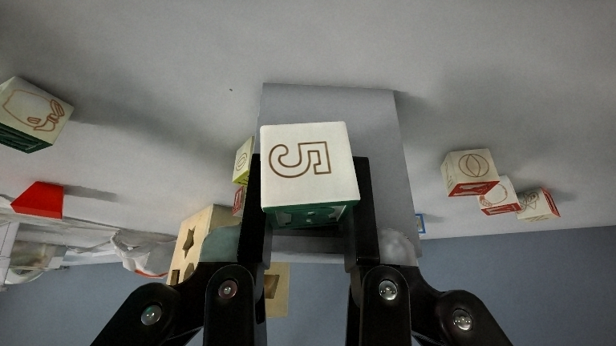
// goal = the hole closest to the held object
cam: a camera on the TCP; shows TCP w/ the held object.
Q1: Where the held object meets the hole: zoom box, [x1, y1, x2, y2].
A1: [240, 130, 380, 270]
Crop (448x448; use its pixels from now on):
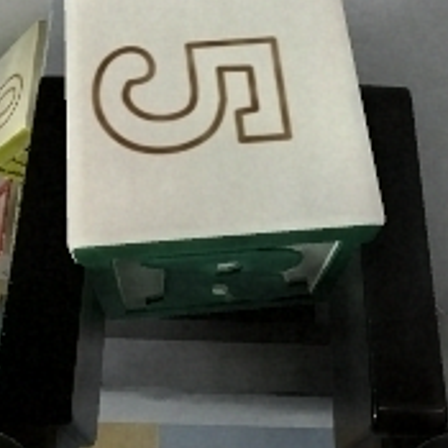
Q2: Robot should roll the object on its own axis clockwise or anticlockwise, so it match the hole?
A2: clockwise
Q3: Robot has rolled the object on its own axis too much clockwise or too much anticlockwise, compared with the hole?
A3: anticlockwise
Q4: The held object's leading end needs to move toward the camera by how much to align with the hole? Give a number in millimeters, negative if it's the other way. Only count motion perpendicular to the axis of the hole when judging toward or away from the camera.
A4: -1.0
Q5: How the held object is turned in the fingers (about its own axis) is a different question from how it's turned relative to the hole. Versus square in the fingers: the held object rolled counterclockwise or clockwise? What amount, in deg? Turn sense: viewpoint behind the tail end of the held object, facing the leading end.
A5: 7° counterclockwise
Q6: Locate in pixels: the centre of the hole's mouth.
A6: (219, 212)
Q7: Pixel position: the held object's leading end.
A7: (207, 203)
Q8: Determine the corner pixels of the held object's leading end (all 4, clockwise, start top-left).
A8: (92, 113), (301, 99), (334, 303), (98, 323)
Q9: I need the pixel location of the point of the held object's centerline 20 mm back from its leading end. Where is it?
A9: (211, 139)
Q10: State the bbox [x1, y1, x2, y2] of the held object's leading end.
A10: [92, 99, 334, 323]
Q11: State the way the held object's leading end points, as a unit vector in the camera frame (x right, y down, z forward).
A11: [-0.03, 0.44, 0.90]
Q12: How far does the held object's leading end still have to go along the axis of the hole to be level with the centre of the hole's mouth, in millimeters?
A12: 5.3 mm
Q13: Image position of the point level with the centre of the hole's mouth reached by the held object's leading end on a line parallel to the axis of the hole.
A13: (205, 217)
